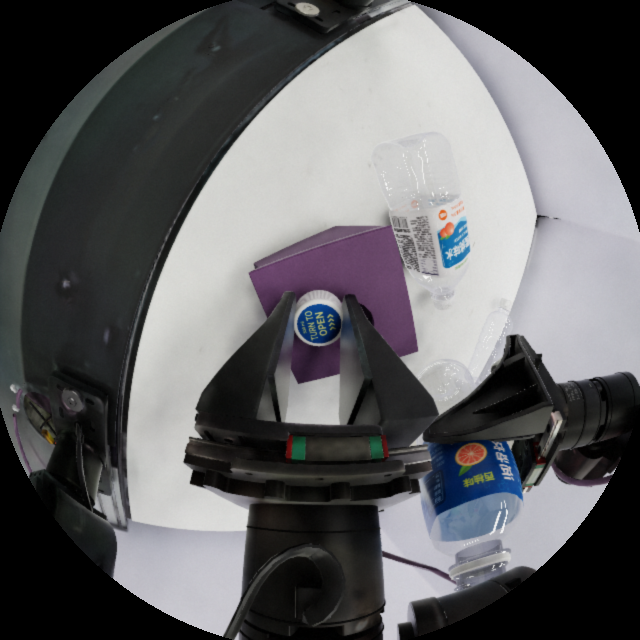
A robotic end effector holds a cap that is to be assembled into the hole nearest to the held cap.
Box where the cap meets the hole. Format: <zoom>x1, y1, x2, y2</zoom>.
<zoom>270, 200, 460, 390</zoom>
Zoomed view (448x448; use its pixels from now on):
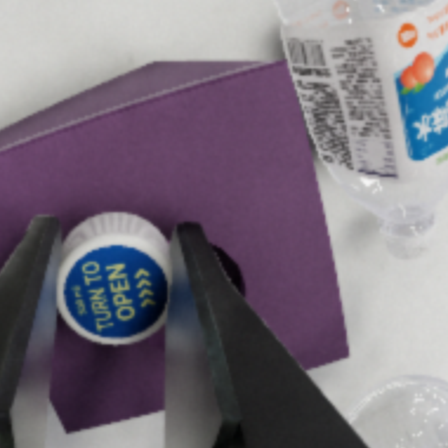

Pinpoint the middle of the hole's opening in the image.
(184, 298)

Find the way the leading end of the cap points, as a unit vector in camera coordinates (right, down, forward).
[-0.02, -0.43, 0.90]

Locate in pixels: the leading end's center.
(115, 266)

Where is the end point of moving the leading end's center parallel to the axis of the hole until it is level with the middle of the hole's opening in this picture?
(115, 263)

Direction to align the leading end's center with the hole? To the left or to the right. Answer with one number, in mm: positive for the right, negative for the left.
18.3

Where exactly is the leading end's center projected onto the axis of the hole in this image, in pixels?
(184, 302)

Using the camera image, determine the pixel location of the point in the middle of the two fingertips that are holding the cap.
(115, 262)

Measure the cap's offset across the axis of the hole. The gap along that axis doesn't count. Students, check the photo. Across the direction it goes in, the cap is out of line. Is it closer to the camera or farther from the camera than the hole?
Closer

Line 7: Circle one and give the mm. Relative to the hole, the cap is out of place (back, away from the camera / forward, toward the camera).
Forward, toward the camera, 10.6 mm

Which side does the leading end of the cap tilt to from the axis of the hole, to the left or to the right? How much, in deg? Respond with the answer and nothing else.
left, 4 deg

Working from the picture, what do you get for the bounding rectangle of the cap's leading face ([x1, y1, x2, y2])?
[58, 211, 172, 316]

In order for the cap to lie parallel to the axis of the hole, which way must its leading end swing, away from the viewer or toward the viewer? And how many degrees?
away, 4 deg

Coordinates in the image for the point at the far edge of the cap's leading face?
(117, 316)

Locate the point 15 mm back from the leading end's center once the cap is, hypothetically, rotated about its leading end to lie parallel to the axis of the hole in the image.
(111, 288)

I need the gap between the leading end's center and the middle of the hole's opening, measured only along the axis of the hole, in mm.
2.7 mm

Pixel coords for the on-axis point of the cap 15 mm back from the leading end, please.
(116, 292)
